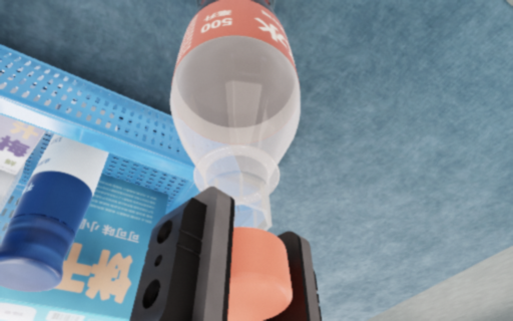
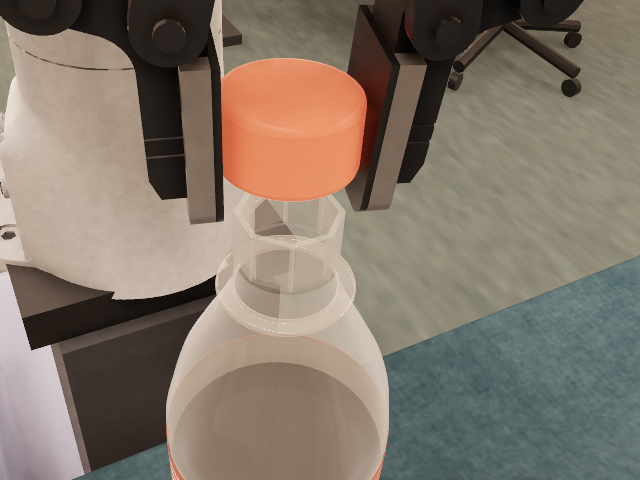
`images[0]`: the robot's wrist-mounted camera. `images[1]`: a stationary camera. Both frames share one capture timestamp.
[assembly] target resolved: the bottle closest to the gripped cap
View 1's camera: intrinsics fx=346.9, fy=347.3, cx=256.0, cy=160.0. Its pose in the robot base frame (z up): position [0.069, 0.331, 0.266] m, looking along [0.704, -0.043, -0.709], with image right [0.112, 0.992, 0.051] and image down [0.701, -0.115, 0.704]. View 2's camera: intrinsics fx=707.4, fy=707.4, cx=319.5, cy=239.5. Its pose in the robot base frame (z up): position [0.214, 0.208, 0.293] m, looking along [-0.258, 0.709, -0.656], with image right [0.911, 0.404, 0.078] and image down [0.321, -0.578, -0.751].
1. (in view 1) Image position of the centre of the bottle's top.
(237, 224)
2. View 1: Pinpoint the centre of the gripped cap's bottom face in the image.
(239, 252)
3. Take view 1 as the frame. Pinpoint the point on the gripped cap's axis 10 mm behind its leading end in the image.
(240, 282)
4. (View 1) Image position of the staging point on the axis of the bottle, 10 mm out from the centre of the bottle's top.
(237, 250)
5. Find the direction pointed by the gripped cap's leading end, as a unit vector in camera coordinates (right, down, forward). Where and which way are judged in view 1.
[-0.07, -0.69, 0.72]
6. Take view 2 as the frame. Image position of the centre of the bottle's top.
(290, 210)
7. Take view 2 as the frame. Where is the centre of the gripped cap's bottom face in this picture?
(287, 162)
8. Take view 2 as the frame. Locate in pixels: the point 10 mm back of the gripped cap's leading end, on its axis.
(289, 119)
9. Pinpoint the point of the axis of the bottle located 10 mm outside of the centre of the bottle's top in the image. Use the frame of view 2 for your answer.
(292, 173)
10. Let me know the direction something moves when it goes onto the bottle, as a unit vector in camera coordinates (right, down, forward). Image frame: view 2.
[-0.08, 0.75, 0.66]
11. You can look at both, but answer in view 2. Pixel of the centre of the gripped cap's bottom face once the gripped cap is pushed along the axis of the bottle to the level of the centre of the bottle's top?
(285, 207)
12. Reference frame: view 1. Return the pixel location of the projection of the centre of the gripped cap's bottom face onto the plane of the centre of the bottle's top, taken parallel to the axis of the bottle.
(238, 221)
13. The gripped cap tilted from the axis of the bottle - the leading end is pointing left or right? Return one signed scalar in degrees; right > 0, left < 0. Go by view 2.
1
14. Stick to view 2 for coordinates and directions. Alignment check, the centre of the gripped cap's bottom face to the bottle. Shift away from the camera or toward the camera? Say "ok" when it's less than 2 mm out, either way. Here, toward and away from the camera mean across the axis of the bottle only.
ok
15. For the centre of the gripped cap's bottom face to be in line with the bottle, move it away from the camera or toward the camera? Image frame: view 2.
toward
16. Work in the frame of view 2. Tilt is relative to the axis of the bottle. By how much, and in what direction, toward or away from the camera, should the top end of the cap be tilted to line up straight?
2° toward the camera
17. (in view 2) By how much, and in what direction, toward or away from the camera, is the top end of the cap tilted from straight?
2° away from the camera
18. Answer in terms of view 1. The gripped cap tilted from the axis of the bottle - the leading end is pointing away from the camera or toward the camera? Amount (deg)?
1° away
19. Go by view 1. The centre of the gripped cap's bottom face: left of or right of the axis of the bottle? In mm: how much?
0 mm
